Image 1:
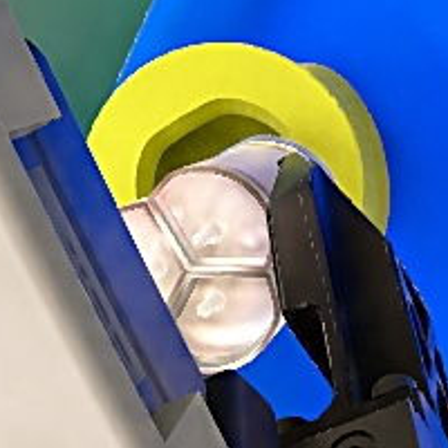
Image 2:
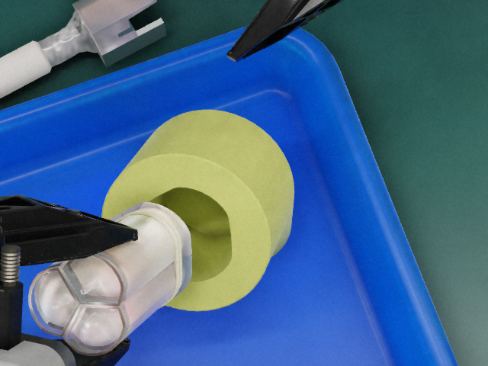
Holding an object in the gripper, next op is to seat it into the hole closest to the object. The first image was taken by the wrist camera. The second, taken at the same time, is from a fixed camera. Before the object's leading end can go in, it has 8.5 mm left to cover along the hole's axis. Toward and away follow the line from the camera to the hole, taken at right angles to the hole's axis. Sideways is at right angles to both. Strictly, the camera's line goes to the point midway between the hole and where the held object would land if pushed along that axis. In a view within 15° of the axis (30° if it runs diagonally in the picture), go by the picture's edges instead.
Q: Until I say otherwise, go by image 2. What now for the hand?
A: Tilt the object's rear end 8° to the right and 10° away from the viewer, pivoting on its leading end. Shift the object 8 mm to the right and 10 mm toward the viewer. Then push it straight in.
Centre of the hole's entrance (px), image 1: (221, 183)
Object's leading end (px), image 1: (261, 222)
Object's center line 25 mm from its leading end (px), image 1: (237, 238)
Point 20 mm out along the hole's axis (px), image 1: (216, 180)
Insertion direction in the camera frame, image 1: [-0.02, -0.03, 1.00]
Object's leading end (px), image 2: (146, 252)
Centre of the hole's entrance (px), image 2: (184, 235)
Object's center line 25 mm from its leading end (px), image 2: (122, 271)
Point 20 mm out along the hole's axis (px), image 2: (168, 260)
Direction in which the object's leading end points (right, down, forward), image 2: [0.26, -0.20, 0.95]
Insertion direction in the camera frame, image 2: [0.23, -0.41, 0.88]
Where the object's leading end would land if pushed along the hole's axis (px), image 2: (153, 242)
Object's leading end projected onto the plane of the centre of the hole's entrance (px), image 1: (261, 222)
